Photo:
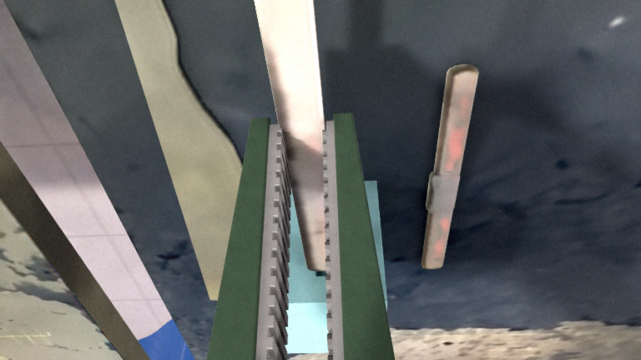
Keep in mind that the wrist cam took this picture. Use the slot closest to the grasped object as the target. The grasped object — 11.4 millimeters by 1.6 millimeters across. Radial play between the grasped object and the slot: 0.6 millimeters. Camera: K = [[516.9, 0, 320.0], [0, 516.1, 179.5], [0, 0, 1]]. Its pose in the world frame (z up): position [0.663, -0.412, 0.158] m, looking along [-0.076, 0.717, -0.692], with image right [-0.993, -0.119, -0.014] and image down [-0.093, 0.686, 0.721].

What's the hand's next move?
Tilt the grasped object's back end 8° away from the camera, pivoting on its leading end. Roll it 3° clockwise, as seen from its back end. Shift the grasped object 3.2 mm right and 0.5 mm towards the camera. Then guide it straight in.
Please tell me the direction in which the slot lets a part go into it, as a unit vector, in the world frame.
[-0.18, 0.98, 0.00]
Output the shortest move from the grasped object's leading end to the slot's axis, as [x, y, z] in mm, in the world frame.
[-3.1, -0.6, 0.2]
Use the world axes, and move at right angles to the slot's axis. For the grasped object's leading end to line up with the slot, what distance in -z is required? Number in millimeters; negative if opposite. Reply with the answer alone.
-0.2
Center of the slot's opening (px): [331, 272]
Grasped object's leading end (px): [322, 269]
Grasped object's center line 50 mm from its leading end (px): [311, 194]
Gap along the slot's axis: 1.8 mm
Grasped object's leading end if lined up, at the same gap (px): [331, 270]
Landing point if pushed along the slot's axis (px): [323, 272]
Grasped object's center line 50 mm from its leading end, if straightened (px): [313, 177]
